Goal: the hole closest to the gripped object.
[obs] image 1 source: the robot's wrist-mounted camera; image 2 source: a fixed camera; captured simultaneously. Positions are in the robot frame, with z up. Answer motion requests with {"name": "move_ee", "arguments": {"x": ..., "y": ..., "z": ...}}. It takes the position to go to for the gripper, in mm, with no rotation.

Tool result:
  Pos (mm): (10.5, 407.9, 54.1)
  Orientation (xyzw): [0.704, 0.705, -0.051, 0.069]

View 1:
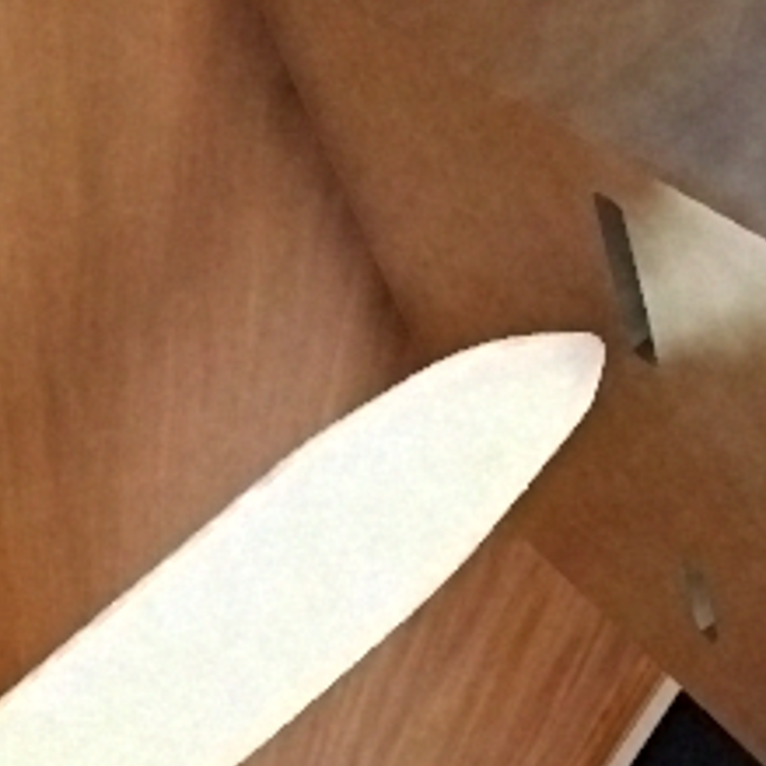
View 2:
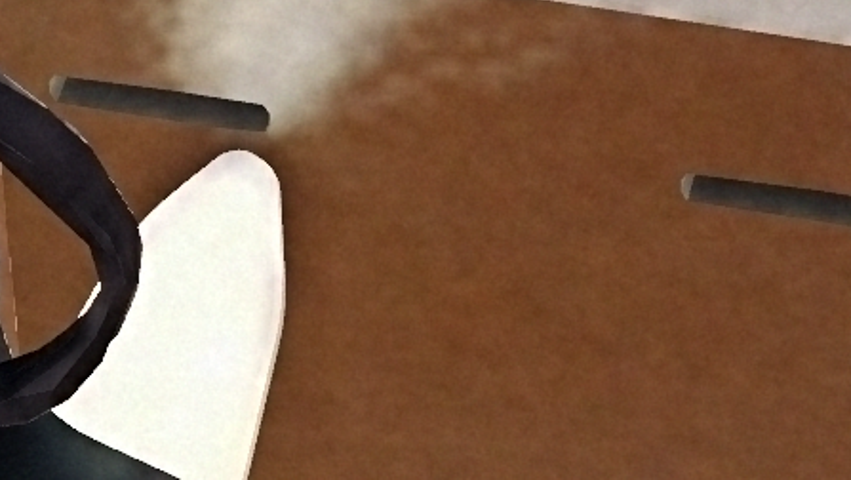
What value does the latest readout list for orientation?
[0.704, 0.705, -0.051, 0.069]
